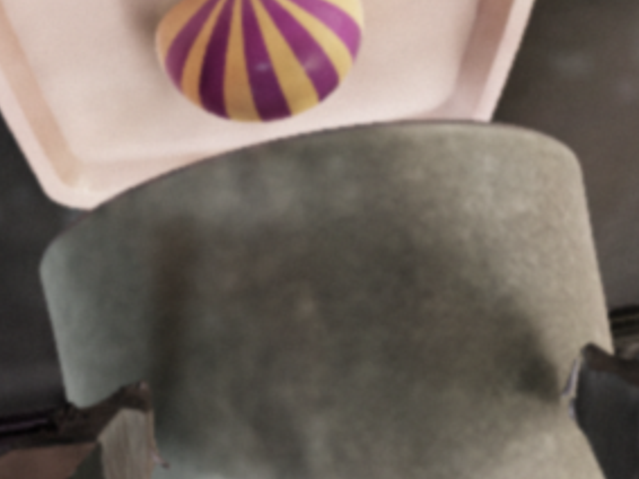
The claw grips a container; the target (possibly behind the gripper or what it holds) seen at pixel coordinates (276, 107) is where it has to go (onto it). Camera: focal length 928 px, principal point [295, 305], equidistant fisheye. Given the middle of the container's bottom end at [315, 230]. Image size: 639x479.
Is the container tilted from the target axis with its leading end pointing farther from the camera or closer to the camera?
Closer
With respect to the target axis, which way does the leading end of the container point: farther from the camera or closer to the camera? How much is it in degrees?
Closer, 9.2°
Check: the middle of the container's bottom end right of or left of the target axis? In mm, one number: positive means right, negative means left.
3.3
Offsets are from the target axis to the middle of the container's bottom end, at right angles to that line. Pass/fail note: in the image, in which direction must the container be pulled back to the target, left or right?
Left
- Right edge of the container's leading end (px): [574, 181]
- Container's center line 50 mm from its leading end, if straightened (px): [358, 440]
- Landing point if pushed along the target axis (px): [285, 85]
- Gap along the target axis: 41.0 mm
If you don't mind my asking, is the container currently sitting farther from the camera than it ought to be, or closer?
closer
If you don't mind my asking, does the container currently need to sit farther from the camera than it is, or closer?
farther
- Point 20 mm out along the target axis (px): [289, 173]
